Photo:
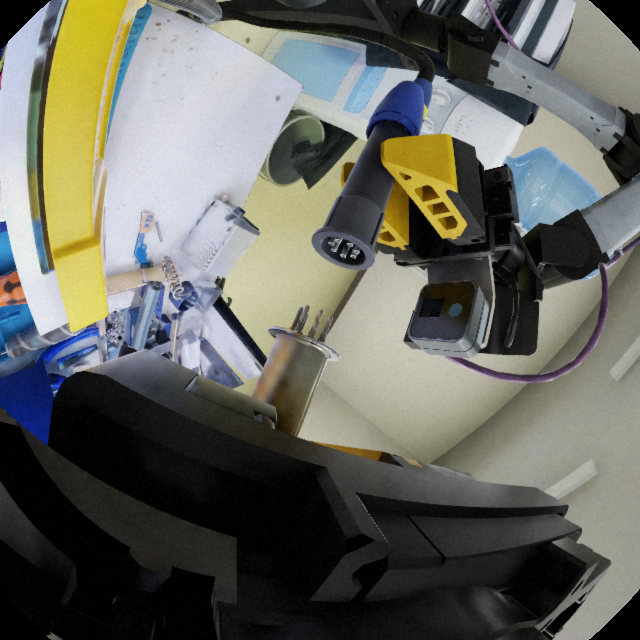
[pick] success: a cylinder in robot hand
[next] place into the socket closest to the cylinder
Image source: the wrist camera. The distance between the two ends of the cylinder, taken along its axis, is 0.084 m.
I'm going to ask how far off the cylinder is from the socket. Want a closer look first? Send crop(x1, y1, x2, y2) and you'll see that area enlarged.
crop(160, 190, 440, 470)
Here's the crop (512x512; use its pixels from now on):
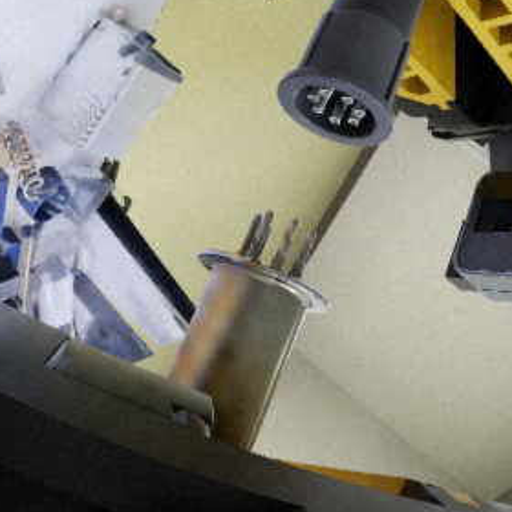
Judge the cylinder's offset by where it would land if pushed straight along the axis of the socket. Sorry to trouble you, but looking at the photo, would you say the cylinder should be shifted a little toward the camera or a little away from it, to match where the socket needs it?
away
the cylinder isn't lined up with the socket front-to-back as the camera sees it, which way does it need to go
back, away from the camera
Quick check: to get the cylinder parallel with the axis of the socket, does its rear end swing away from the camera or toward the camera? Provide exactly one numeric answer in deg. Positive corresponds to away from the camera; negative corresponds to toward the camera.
+2
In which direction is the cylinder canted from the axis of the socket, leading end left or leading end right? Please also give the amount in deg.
0°
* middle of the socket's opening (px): [333, 113]
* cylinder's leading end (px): [287, 225]
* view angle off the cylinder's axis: 73°
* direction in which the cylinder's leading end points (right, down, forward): [0.36, -0.89, 0.28]
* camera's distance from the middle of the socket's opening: 12.9 cm
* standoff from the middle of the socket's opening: 32 mm
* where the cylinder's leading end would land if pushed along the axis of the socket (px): [339, 101]
